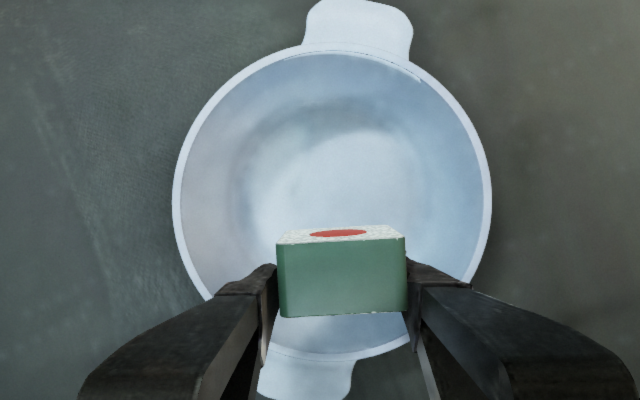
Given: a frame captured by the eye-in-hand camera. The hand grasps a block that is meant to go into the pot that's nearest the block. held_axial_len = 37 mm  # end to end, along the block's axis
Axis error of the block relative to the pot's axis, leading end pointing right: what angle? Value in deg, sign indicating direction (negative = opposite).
+0.3

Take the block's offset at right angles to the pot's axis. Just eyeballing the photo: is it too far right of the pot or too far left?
It's too far right.

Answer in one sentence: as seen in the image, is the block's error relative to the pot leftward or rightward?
Its error is rightward.

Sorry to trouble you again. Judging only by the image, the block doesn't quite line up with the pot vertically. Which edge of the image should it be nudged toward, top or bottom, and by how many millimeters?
Top, 18.5 mm

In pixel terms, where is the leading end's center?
(338, 255)

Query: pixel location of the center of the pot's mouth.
(331, 204)

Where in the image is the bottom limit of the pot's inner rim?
(330, 353)

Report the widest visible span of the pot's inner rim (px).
305

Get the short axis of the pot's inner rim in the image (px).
300

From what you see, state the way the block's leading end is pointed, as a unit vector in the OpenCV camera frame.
[0.01, -0.04, 1.00]

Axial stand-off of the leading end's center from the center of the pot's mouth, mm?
Can't tell exactly when looking along the axis: about 0 to 11 mm. A look from the side would settle it.

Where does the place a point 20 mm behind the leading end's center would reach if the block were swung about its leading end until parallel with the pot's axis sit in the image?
(340, 266)

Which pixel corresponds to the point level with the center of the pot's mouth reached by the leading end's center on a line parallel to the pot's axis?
(337, 252)
